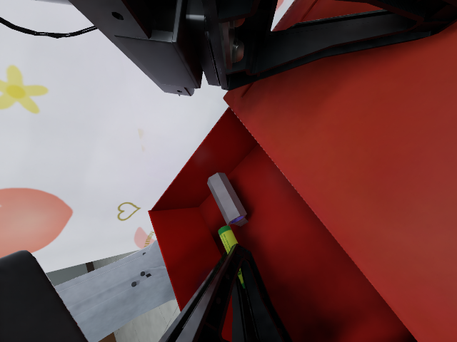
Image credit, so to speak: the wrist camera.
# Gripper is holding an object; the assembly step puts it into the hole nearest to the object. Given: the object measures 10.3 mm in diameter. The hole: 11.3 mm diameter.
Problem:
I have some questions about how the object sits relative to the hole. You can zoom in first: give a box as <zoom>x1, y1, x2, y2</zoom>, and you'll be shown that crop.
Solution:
<zoom>160, 170, 260, 270</zoom>
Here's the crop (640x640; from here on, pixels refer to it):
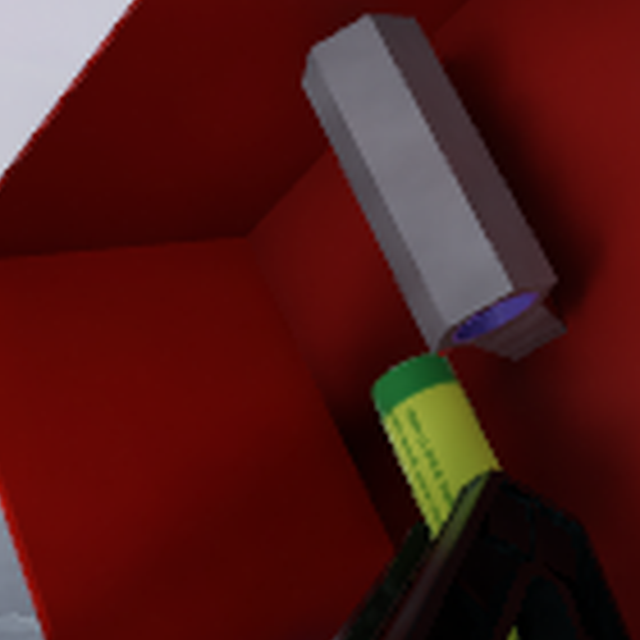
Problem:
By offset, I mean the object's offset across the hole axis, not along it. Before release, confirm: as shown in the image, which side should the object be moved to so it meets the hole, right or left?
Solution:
Right
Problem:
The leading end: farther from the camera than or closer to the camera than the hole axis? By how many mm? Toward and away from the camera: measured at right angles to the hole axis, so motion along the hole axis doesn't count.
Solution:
Hard to tell from this view: probably between 13 mm closer and 1 mm closer. A closer look or another angle would help.
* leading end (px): x=404, y=366
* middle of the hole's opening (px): x=494, y=317
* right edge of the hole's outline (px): x=533, y=297
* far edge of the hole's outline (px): x=497, y=326
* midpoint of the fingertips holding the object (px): x=481, y=542
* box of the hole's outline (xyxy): [456, 295, 533, 339]
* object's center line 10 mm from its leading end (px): x=438, y=440
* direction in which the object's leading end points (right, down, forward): [-0.43, -0.72, 0.54]
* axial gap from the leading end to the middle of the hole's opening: 2 mm
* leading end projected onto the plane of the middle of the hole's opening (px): x=398, y=353
